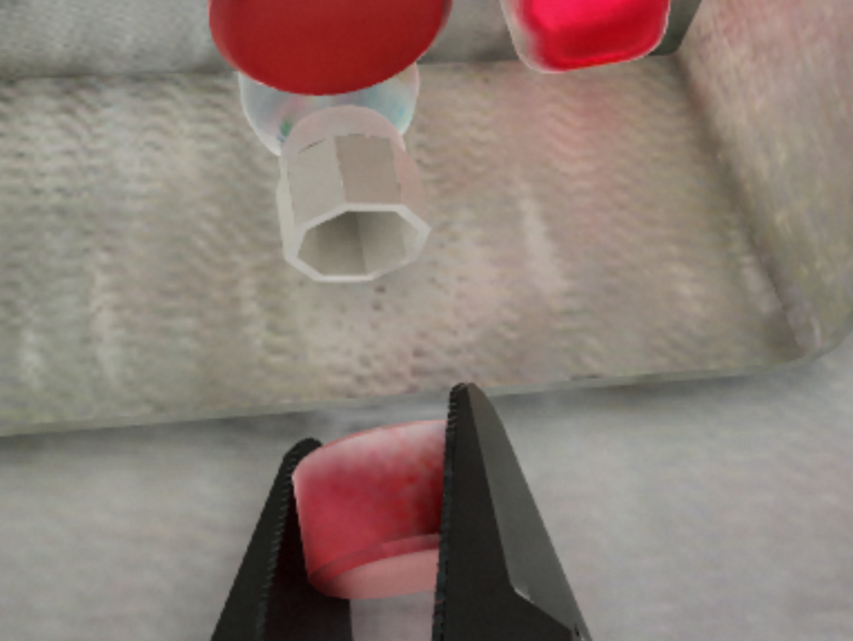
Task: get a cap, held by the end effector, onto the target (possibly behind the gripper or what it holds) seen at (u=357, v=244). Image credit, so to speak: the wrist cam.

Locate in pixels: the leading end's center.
(392, 455)
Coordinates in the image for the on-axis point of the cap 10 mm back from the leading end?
(409, 545)
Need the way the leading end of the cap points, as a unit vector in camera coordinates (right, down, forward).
[-0.16, -0.85, 0.51]
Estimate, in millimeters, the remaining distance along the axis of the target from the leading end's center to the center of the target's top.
24 mm
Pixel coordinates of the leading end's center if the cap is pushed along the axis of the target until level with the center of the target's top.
(360, 273)
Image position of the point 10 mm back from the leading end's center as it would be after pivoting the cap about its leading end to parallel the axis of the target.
(408, 542)
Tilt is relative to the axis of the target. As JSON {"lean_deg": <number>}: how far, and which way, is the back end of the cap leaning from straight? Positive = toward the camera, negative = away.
{"lean_deg": -6}
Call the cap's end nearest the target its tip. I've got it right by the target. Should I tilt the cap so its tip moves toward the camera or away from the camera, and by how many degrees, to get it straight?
Tip away from the camera, 6°
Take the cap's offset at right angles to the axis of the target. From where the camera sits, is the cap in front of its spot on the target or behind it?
behind
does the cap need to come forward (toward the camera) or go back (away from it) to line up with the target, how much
forward, 7 mm
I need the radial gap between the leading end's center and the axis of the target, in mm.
7 mm
